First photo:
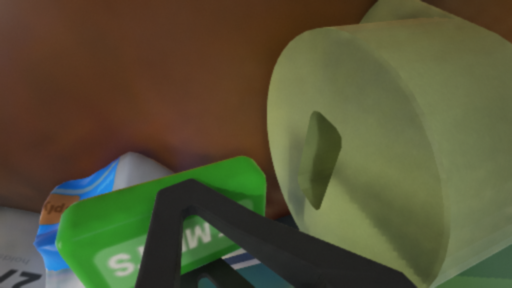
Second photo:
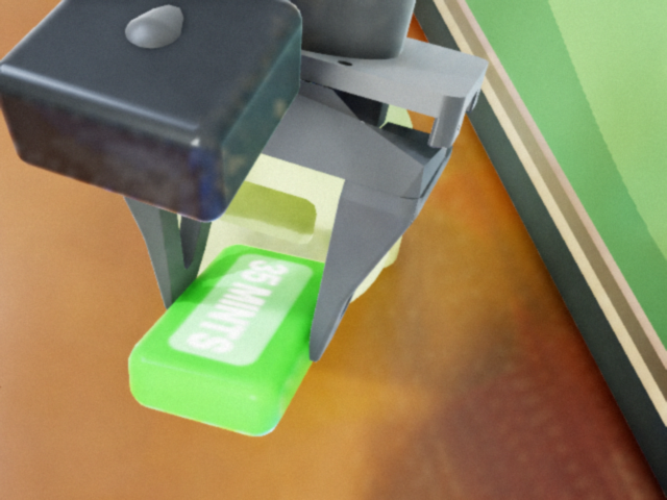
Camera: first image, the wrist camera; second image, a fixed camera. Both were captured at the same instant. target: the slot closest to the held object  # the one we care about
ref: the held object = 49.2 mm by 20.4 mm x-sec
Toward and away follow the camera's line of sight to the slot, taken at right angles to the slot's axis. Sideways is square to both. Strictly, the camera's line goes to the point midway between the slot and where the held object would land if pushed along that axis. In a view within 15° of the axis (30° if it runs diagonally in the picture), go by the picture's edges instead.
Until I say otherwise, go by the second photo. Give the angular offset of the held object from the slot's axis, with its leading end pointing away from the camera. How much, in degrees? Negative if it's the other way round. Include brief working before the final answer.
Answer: If it were straight, the held object would be seen about 40° from end-on
It's seen about 36° from end-on
Its rear end leans 40 - 36 = 4° closer to the camera, so its leading end points farther from the camera
So: 4

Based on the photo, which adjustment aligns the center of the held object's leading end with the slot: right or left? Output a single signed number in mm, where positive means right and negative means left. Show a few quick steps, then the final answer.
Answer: Leading end at (287, 271), slot at (254, 207)
Gap along the axis ≈ 24.0 mm
Pushed straight in, it lands at (305, 238)
Its miss has a component of 59.8 px right
Scale that way ≈ 2.48 px/mm
Offset = 59.8 / 2.48 = 24.1 mm
So: -24.1

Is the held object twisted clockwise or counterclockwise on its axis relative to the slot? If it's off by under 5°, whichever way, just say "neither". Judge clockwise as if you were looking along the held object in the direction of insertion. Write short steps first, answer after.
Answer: Across its leading end, its midline runs from (235, 259) to (341, 283)
Matched to the slot, that would run from (236, 254) to (340, 289)
So it's rolled about 7° counterclockwise
So: counterclockwise

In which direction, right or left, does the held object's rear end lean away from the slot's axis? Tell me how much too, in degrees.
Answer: left, 4°

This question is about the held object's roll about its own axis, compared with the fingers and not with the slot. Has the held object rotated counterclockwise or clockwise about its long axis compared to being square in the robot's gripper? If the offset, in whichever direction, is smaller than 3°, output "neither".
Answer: counterclockwise
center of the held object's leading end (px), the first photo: (259, 197)
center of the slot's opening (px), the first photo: (315, 164)
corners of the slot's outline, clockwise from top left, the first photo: (312, 105), (345, 136), (317, 214), (296, 182)
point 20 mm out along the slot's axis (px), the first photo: (276, 176)
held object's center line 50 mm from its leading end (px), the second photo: (234, 345)
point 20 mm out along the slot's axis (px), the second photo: (236, 233)
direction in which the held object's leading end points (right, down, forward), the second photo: [0.30, -0.46, 0.84]
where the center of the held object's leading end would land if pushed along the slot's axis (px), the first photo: (300, 184)
